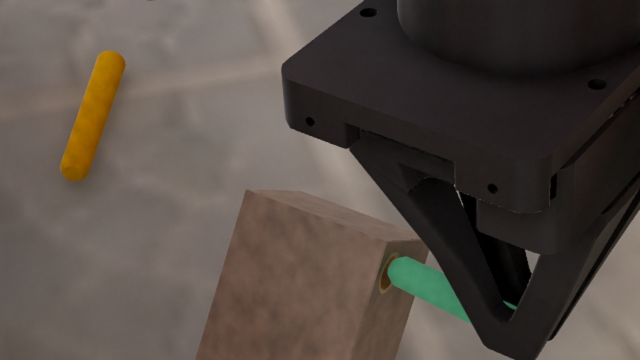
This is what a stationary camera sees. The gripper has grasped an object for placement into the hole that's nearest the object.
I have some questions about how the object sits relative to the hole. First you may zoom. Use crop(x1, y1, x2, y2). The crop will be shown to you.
crop(360, 220, 480, 340)
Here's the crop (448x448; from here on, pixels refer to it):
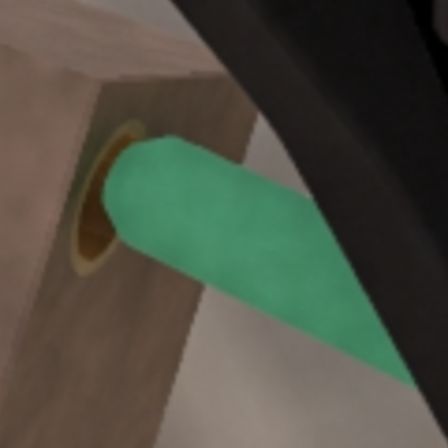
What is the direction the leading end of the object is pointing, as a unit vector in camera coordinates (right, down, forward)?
[-0.81, -0.37, 0.46]
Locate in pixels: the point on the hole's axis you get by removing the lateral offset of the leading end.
[122, 202]
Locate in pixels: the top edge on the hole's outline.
[133, 133]
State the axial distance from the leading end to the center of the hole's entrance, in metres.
0.001
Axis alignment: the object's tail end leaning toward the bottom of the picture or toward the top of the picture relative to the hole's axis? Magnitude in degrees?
4.6° down
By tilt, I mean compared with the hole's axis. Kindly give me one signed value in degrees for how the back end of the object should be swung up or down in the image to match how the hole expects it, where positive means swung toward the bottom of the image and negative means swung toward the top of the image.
-4.6°
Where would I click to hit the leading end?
[122, 176]
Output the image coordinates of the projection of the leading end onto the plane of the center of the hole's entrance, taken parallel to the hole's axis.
[109, 171]
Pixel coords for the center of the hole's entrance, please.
[109, 197]
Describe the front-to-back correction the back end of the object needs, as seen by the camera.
Leaning away from the camera
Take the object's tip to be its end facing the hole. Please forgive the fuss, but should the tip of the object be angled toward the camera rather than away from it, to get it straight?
Yes
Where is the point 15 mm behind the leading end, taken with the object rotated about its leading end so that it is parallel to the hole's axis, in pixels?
[307, 245]
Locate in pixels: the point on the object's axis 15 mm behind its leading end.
[296, 259]
